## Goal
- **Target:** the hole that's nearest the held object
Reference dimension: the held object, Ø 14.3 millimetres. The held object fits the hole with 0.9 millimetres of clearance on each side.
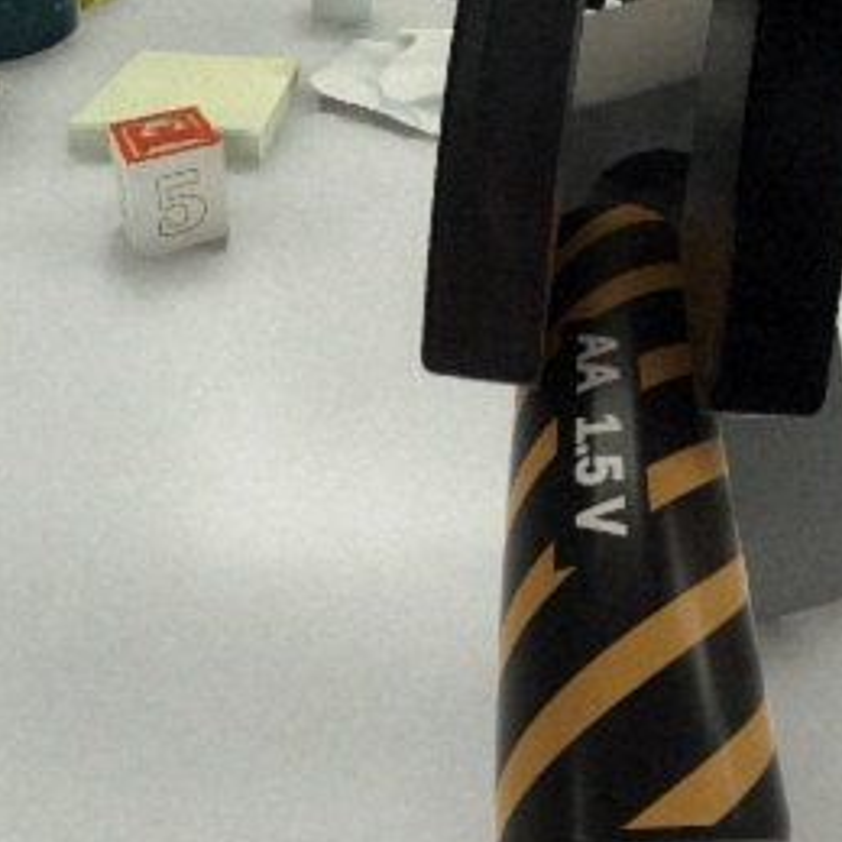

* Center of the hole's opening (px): [658, 218]
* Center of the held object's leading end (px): [611, 265]
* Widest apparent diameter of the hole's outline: 151 px
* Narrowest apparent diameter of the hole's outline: 130 px
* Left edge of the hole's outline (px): [583, 226]
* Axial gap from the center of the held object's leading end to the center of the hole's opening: 13.5 mm
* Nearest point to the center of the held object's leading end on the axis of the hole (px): [671, 291]
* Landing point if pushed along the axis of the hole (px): [607, 193]
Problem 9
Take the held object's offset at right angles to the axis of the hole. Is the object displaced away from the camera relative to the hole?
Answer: No
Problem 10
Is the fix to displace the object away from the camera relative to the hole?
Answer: Yes
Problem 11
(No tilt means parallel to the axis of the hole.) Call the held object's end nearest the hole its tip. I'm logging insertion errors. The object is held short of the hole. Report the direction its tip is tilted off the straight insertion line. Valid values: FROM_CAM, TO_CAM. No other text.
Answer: TO_CAM
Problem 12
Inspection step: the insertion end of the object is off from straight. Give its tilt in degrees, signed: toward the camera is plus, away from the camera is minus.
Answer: 4°
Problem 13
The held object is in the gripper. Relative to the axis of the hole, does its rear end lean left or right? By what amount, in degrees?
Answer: Left, 2°
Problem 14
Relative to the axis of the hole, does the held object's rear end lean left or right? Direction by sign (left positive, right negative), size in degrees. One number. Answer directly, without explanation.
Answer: 2
